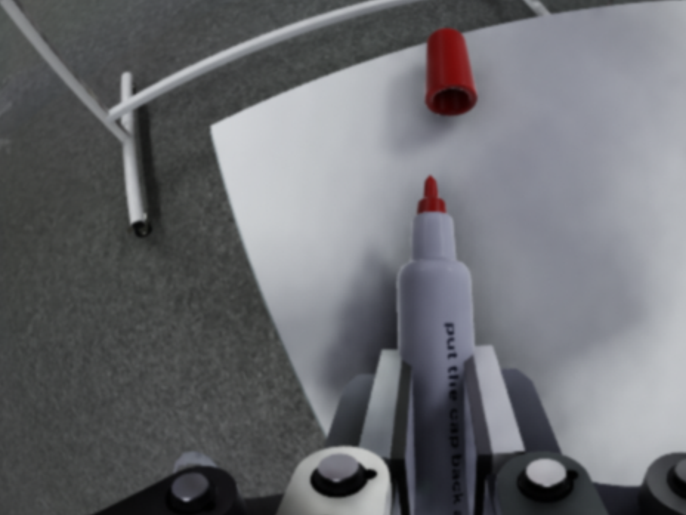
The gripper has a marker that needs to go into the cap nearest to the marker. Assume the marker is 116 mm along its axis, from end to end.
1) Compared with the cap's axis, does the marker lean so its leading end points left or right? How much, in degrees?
0.5° right

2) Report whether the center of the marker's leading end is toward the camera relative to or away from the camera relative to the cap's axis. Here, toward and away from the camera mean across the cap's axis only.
toward

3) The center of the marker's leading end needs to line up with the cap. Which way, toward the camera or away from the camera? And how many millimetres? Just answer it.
6.7 mm away

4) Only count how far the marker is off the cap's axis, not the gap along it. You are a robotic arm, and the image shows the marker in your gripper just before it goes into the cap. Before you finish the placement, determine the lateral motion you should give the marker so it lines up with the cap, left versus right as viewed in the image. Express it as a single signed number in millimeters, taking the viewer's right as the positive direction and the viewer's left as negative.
+7.1 mm

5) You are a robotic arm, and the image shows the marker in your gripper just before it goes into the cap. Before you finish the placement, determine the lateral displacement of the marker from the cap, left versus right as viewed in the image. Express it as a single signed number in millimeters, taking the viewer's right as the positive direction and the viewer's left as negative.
-7.1 mm

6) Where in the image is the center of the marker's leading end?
(430, 174)

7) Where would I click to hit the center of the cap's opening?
(451, 101)

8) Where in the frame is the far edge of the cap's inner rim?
(451, 113)

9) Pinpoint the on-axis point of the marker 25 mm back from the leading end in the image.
(433, 270)

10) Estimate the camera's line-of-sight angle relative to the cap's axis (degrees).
51.9

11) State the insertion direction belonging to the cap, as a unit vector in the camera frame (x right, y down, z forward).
[-0.04, -0.95, 0.30]

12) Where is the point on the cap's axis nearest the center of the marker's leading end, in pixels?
(457, 184)

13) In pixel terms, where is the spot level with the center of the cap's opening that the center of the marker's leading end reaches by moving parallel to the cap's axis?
(426, 89)

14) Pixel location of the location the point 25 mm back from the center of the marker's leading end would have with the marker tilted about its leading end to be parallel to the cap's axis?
(434, 270)

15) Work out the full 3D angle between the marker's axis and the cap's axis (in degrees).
0.5
